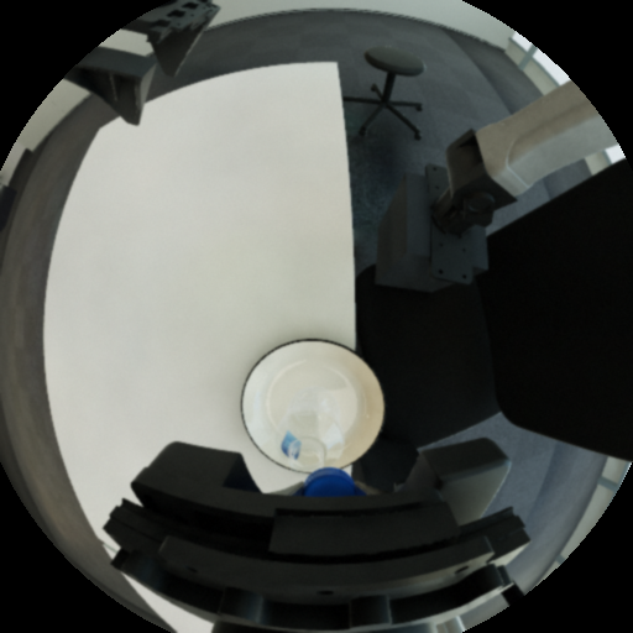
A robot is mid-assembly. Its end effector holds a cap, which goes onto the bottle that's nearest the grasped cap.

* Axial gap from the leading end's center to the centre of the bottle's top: 35.2 mm
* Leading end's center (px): (329, 489)
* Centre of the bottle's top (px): (305, 463)
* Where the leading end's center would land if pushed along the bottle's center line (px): (328, 462)
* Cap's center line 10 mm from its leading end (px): (329, 495)

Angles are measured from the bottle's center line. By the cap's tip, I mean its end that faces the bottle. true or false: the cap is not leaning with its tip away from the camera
false

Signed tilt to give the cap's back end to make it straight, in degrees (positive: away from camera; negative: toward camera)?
+15°
